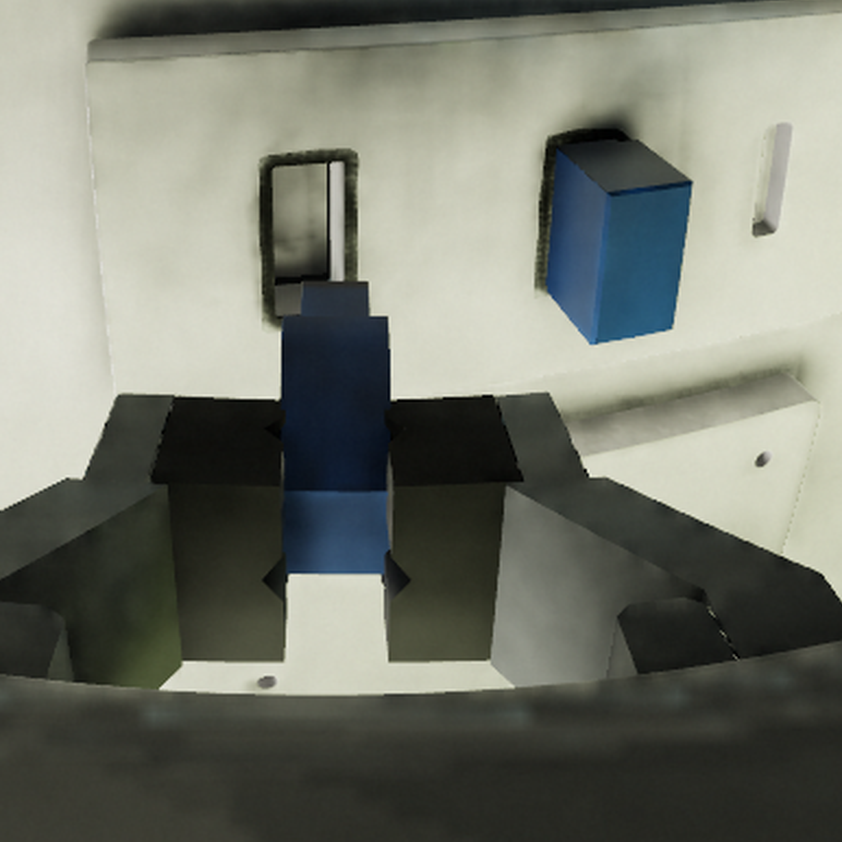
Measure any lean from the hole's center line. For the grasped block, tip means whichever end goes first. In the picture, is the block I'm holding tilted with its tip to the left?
No
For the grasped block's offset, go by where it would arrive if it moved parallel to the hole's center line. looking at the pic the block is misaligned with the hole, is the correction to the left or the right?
to the right
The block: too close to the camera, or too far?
Too far
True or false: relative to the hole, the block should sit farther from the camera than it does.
False
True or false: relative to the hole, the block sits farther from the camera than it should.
True
